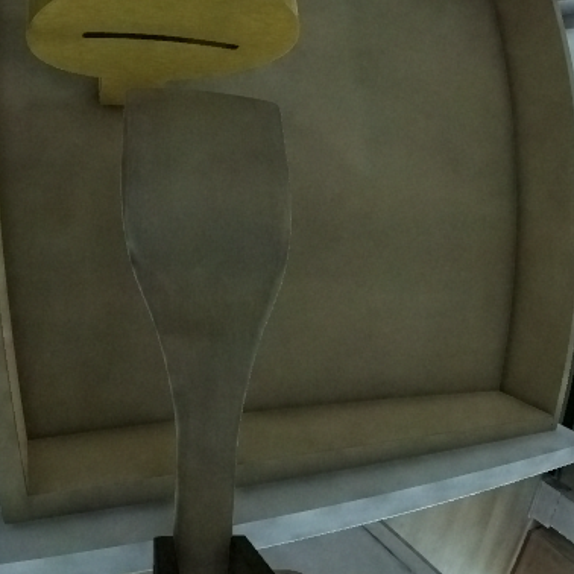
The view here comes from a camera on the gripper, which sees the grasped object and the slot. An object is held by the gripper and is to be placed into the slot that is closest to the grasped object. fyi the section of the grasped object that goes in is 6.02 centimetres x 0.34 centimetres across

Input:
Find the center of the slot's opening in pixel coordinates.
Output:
(163, 38)
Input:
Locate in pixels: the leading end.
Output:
(204, 91)
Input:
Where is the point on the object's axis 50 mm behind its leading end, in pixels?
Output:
(208, 202)
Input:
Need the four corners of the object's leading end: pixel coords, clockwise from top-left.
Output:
(131, 84), (273, 99), (271, 103), (131, 88)
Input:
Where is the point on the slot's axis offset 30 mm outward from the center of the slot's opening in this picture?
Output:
(168, 102)
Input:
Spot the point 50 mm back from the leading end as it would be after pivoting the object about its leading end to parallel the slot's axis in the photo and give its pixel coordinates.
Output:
(210, 210)
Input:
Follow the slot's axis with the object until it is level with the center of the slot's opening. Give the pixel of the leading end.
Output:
(199, 39)
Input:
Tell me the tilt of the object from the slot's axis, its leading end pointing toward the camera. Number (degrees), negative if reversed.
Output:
-15.4
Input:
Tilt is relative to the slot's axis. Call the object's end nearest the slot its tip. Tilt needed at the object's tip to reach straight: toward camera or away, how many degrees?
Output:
Toward, 15.4°
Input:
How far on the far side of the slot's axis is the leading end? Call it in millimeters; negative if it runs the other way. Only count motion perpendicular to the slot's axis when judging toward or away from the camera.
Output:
2.0
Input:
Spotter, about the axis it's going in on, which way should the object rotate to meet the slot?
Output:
Clockwise
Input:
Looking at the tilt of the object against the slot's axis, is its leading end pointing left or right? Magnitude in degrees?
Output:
right, 1.2 degrees
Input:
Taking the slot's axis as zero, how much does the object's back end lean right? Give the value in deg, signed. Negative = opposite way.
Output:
-1.2
